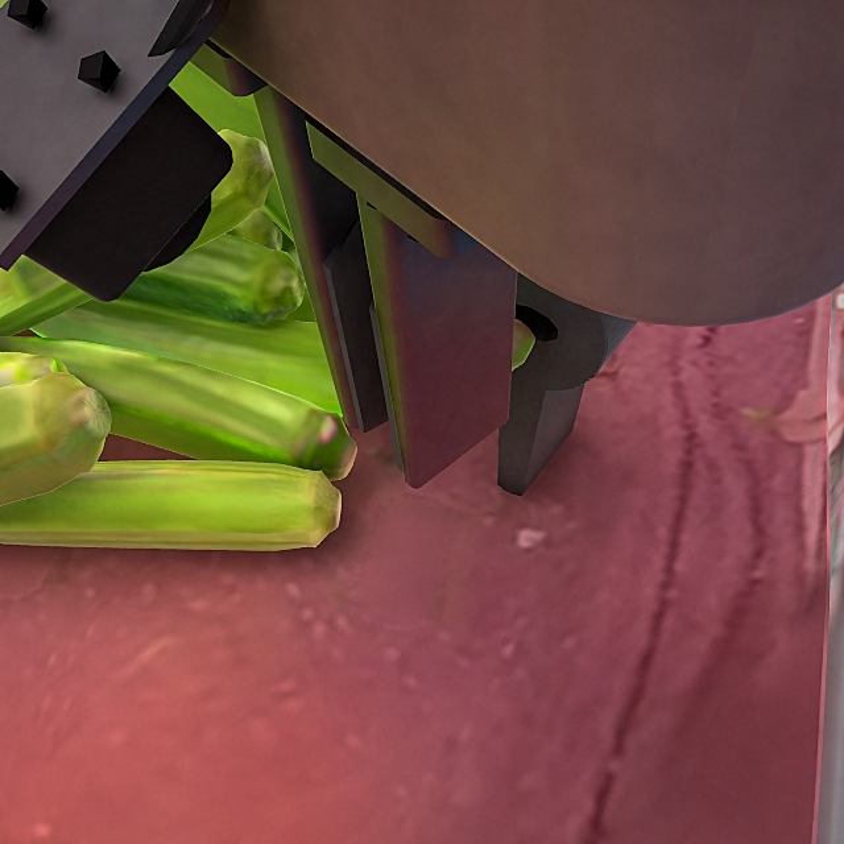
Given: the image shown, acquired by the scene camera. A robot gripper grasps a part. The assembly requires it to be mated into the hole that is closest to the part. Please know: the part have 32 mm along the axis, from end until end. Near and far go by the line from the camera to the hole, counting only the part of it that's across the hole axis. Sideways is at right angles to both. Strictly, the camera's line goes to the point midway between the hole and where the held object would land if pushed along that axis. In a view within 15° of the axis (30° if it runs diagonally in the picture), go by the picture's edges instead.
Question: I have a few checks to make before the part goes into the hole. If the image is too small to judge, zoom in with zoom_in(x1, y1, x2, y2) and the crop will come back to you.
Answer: zoom_in(450, 240, 590, 380)
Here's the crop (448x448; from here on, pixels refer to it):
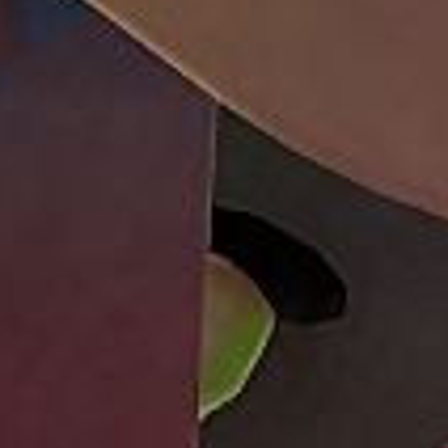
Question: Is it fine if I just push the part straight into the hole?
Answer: Not yet. Swing the part's tail end 7° right and 16° towards the camera, pivoting on its leading end. Then guide it straight in.
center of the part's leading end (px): (230, 290)
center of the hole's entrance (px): (254, 265)
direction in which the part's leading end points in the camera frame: [0.72, -0.61, 0.35]
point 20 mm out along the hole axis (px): (102, 431)
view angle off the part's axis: 62°
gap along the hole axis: 2.9 mm
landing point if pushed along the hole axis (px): (251, 268)
